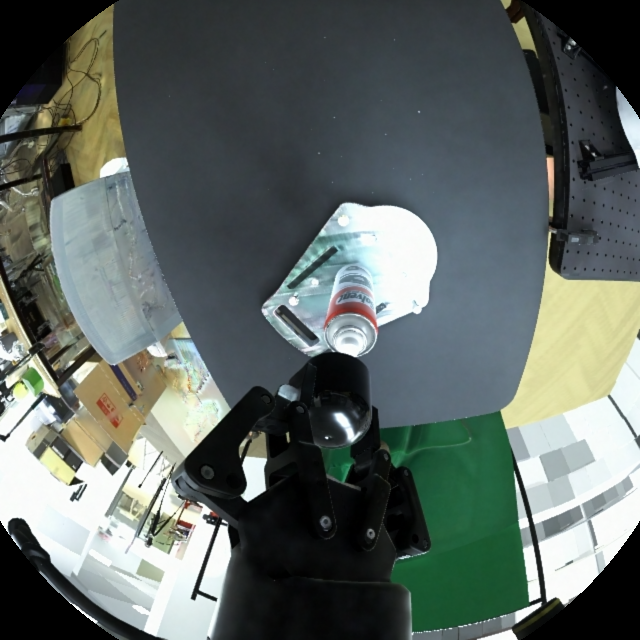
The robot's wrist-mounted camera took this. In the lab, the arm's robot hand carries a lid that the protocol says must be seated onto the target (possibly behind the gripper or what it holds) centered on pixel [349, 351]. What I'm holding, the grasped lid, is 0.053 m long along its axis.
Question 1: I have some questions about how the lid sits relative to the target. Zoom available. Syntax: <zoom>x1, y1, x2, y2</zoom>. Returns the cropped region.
<zoom>290, 320, 420, 450</zoom>
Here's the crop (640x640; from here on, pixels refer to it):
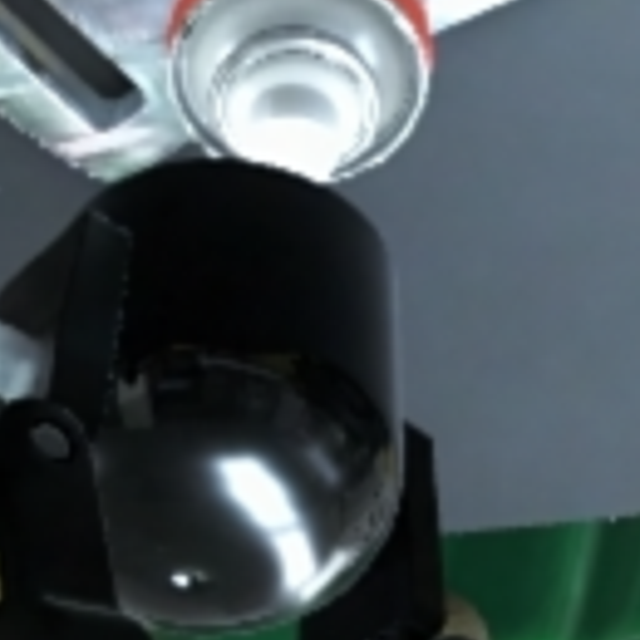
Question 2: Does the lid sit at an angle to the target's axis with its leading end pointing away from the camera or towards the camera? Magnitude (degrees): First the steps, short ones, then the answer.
If it were straight, the lid would be seen about 44° from end-on
It's seen about 42° from end-on
Its rear end leans 44 - 42 = 2° towards the camera, so its leading end points away from the camera
So: Away, 2 degrees
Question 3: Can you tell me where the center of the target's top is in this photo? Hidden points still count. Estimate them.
(291,155)
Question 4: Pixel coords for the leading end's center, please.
(224,297)
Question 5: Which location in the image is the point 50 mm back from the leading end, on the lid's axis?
(192,562)
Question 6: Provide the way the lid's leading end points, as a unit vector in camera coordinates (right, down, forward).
[0.12, -0.48, 0.87]
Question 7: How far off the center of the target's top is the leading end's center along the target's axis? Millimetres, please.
40.5 mm
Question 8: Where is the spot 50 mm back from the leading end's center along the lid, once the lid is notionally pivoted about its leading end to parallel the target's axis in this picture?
(185,568)
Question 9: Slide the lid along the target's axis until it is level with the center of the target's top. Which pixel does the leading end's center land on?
(244,139)
